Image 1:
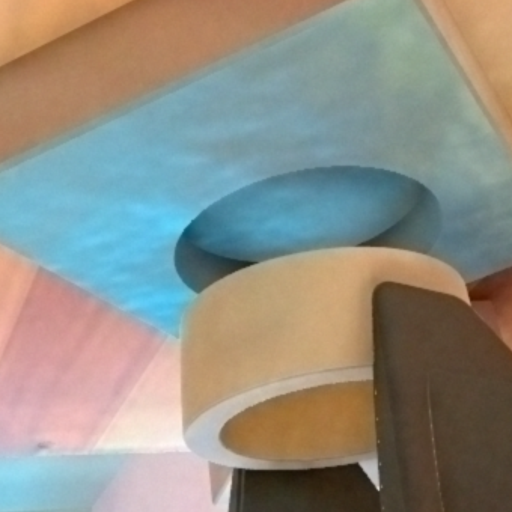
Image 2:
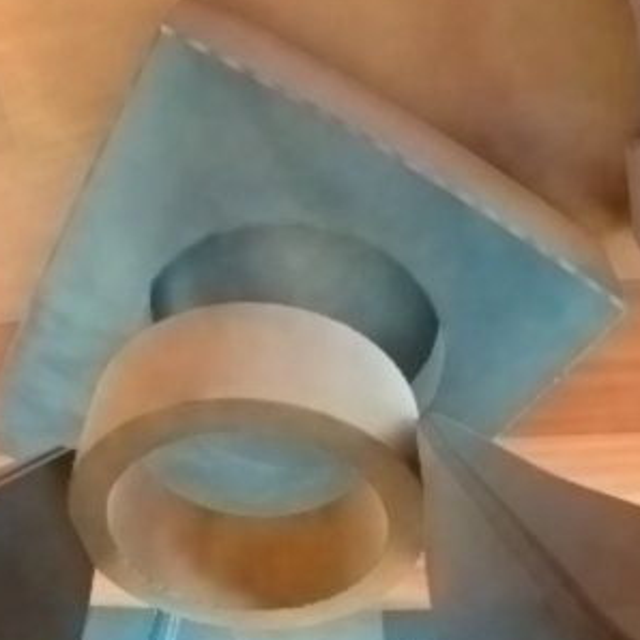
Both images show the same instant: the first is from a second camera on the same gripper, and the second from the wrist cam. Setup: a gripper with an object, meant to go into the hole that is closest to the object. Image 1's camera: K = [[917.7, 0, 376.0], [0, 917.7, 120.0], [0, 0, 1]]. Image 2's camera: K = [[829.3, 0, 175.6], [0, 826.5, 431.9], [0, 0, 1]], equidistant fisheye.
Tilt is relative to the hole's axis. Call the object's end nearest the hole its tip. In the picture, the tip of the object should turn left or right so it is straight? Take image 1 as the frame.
left

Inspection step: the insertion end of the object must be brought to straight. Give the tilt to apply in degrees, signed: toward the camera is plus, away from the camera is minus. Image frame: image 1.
-2°

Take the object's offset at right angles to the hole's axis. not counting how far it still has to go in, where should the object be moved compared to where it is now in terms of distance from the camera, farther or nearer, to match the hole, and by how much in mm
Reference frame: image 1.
farther, 3 mm

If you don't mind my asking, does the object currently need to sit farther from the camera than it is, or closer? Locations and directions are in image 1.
farther
